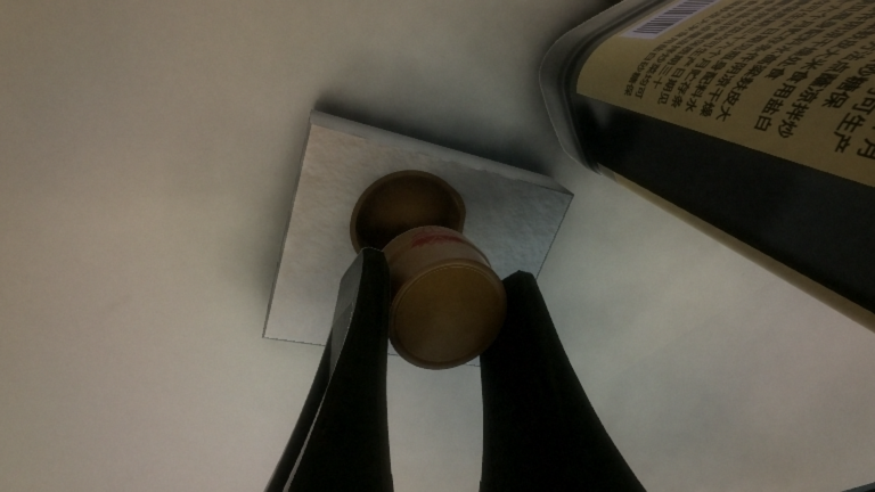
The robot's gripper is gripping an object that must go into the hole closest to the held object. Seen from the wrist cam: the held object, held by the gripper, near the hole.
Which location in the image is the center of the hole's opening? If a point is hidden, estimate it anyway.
(409, 225)

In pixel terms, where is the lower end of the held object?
(425, 278)

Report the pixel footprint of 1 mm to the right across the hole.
3.0

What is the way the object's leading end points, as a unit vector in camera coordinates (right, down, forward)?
[-0.29, -0.37, 0.88]

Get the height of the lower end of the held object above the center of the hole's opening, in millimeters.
27 mm

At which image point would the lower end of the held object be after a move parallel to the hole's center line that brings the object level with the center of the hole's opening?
(410, 240)

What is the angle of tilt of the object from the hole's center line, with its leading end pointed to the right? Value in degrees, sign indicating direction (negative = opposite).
-5

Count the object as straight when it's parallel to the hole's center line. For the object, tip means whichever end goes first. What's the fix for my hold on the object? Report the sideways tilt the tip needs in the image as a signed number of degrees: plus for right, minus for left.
5°

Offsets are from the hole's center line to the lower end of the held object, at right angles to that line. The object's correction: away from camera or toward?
Toward the camera.

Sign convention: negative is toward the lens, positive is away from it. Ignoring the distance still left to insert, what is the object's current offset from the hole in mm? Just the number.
5

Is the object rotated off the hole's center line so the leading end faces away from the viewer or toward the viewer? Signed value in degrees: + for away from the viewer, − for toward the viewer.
1
